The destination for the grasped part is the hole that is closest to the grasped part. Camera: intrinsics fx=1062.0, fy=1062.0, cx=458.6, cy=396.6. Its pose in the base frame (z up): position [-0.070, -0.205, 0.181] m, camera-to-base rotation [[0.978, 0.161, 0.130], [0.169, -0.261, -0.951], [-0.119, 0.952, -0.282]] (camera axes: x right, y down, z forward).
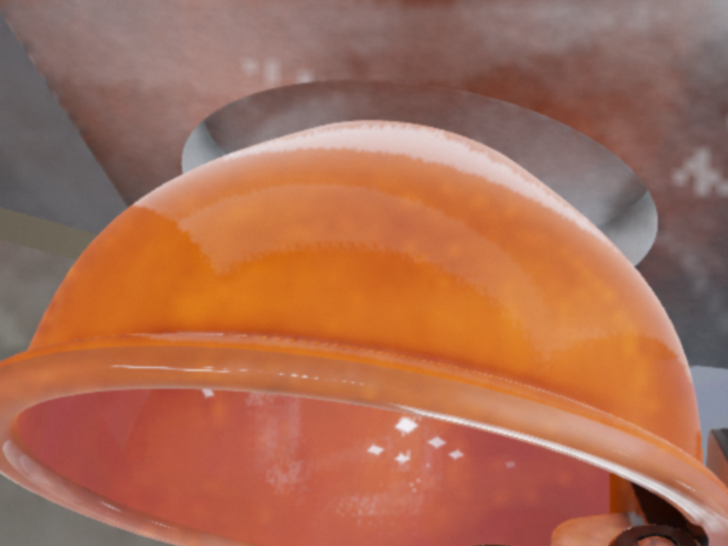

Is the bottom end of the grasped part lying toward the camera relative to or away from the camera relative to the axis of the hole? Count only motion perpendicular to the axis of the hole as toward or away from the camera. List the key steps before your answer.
Leading end at (408, 205), hole at (419, 215)
Gap along the axis ≈ 1.9 mm
Pushed straight in, it lands at (410, 195)
Its miss has a component of 18.4 px toward the camera
Scale that way ≈ 2.68 px/mm
Offset = 18.4 / 2.68 = 6.9 mm
Answer: toward

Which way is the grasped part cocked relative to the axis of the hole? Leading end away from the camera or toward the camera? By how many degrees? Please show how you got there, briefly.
If it were straight, the grasped part would be seen about 64° from end-on
It's seen about 60° from end-on
Its rear end leans 64 - 60 = 4° toward the camera, so its leading end points away from the camera
Answer: away, 4°

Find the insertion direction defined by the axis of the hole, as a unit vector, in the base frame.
[0.00, 0.00, -1.00]

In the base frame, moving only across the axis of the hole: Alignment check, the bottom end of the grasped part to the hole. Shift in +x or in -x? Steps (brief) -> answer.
Move right ≈ 2.1 mm, along [1.00, 0.07, 0.00]
Move away from the camera ≈ 6.9 mm, along [0.07, -1.00, 0.00]
x: 2.1 × 1.0 + 6.9 × 0.07 = 2.6 mm
Answer: +x

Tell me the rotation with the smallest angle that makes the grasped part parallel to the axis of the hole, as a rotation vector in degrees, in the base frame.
[4, 1, 0]
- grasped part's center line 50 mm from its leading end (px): (358, 499)
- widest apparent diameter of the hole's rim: 479 px
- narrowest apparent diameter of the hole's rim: 215 px
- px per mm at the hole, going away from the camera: 2.6
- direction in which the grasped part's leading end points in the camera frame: [0.13, -0.93, 0.35]
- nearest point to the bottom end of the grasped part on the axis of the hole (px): (418, 225)
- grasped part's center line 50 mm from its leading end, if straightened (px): (364, 505)
